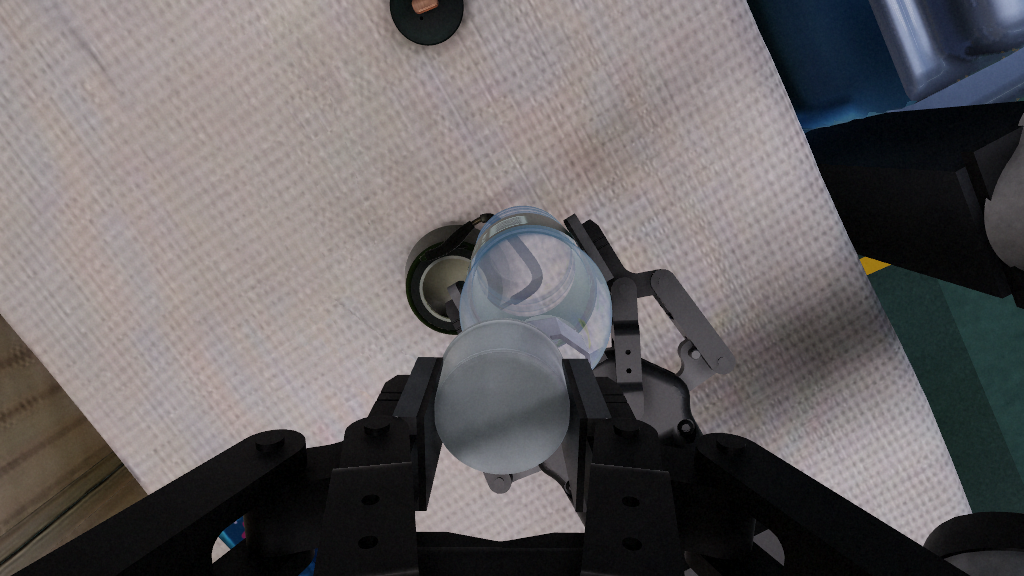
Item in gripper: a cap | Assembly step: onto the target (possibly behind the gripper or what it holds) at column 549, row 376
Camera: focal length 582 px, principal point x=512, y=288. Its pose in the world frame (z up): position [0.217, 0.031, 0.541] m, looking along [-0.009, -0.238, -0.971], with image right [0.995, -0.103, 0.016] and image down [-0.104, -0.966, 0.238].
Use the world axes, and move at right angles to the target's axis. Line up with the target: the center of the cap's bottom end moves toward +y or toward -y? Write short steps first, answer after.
Move to the right ≈ 13.2 mm, along [1.00, 0.00, 0.00]
Move away from the viewer ≈ 7.7 mm, along [0.00, -1.00, 0.00]
y: 13.2 × 0.0 + 7.7 × -1.0 = -7.7 mm
Final answer: -y
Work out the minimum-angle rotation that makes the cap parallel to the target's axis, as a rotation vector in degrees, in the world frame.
[-1, 0, 0]
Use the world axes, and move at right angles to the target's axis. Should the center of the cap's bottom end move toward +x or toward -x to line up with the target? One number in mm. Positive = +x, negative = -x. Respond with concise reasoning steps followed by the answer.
Move to the right ≈ 13.2 mm, along [1.00, 0.00, 0.00]
Move away from the viewer ≈ 7.7 mm, along [0.00, -1.00, 0.00]
x: 13.2 × 1.0 + 7.7 × 0.0 = 13.2 mm
Final answer: +13.2
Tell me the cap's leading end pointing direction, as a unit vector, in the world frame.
[0.01, 0.01, -1.00]
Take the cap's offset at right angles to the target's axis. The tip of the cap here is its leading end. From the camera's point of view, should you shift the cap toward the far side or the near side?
The far side
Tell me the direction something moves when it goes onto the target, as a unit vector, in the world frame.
[0.00, 0.00, -1.00]
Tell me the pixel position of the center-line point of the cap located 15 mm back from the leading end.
x=502, y=403
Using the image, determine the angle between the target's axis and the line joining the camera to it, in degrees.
23
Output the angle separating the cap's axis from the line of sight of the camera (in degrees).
23
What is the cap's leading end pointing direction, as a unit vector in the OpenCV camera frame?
[-0.01, -0.25, 0.97]
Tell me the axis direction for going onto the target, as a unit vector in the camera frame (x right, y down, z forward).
[-0.02, -0.24, 0.97]
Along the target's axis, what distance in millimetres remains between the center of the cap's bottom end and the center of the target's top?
15.9 mm
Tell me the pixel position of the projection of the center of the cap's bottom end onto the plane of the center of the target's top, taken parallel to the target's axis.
x=502, y=357
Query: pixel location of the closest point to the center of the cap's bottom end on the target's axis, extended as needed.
x=554, y=399
